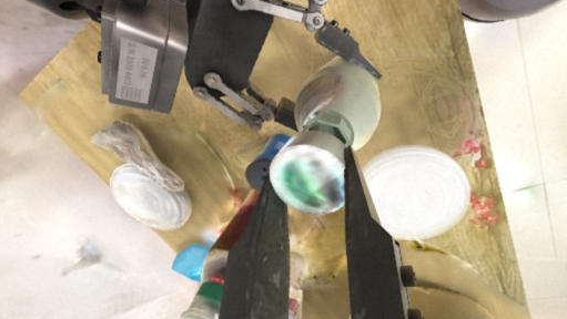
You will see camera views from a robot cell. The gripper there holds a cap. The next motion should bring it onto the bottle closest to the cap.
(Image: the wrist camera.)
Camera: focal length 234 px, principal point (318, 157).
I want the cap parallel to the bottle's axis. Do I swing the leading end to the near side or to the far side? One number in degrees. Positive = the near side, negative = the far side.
-1
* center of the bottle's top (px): (323, 144)
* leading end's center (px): (317, 164)
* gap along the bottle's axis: 19.4 mm
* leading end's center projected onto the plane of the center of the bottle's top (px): (324, 144)
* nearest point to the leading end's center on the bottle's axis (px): (316, 164)
